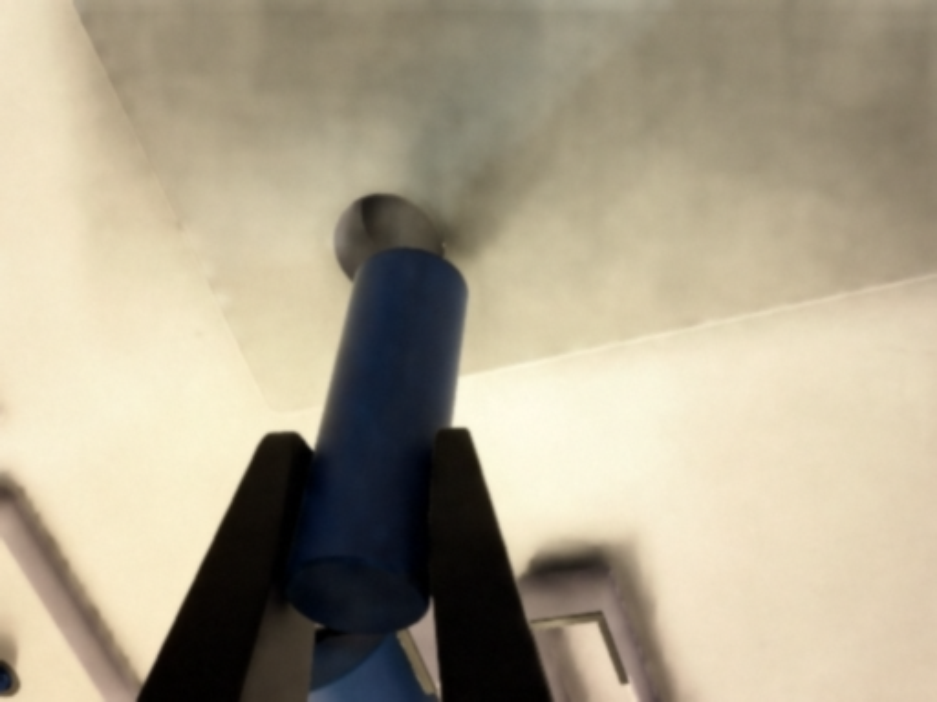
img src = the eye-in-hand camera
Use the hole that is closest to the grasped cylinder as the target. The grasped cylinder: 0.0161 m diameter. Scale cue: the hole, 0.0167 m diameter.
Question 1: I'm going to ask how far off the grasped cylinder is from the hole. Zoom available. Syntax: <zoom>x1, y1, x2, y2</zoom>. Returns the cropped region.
<zoom>130, 130, 660, 660</zoom>
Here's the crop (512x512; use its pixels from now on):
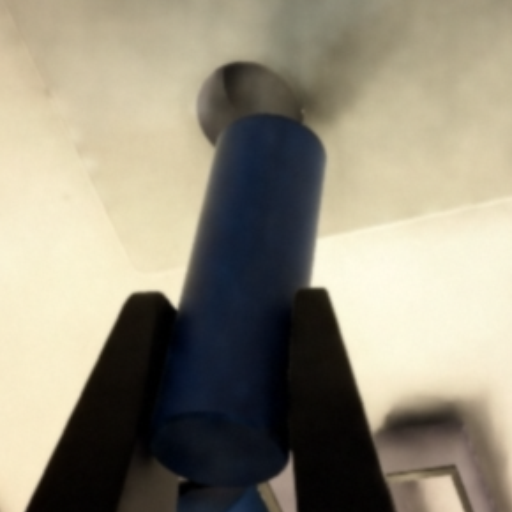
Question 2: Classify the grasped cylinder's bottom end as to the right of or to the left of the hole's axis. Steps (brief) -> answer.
Leading end at (271, 153), hole at (249, 114)
Gap along the axis ≈ 9.6 mm
Pushed straight in, it lands at (287, 127)
Its miss has a component of 38.1 px to the right
Scale that way ≈ 6.34 px/mm
Offset = 38.1 / 6.34 = 6.0 mm
Final answer: Right
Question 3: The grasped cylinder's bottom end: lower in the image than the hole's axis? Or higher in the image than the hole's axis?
Lower
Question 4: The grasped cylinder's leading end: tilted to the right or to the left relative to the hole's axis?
Left
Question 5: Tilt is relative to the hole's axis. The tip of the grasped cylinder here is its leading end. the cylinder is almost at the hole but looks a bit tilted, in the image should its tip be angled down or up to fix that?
its tip should be angled down.
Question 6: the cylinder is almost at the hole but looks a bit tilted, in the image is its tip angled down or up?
its tip is angled up.
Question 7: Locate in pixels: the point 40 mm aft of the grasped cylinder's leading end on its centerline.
(229, 385)
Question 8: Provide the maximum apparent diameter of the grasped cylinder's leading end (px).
111 px
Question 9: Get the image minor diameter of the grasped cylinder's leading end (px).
80 px
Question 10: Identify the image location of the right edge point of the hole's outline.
(303, 118)
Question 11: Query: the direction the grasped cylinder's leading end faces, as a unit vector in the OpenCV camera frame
[0.09, -0.73, 0.68]
